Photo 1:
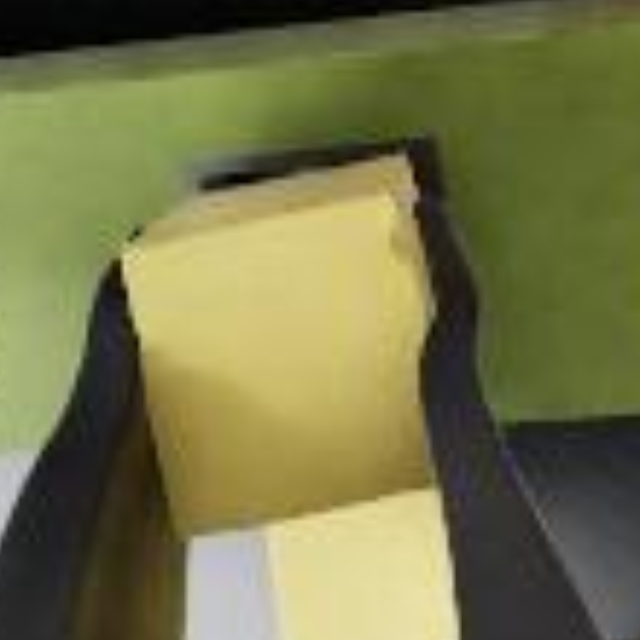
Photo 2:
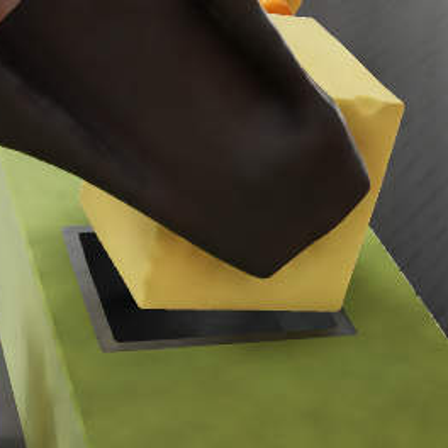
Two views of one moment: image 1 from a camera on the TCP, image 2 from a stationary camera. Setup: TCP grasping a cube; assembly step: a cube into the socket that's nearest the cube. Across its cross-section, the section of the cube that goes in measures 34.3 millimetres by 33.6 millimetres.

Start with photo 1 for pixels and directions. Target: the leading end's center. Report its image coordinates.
[324, 284]
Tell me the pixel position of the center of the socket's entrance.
[326, 274]
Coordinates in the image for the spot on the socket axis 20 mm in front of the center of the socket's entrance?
[310, 336]
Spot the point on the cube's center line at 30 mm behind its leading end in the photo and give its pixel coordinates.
[295, 353]
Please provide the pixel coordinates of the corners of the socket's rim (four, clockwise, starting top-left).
[199, 175], [427, 153], [455, 373], [229, 389]
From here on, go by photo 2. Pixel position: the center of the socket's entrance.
[202, 279]
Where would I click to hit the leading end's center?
[205, 256]
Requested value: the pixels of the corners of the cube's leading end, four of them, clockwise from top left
[74, 199], [263, 211], [343, 315], [137, 310]
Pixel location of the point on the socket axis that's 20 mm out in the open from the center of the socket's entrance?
[212, 161]
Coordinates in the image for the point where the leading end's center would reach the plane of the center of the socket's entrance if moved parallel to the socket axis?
[203, 279]
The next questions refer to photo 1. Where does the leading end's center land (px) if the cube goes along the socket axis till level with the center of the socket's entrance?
[327, 273]
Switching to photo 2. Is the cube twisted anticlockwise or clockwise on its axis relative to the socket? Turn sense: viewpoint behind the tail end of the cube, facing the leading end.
Anticlockwise
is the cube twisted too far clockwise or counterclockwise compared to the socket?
counterclockwise
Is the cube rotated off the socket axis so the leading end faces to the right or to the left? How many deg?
Left, 8 deg
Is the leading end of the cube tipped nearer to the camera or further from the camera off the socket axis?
Nearer
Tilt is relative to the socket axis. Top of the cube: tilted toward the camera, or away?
Away
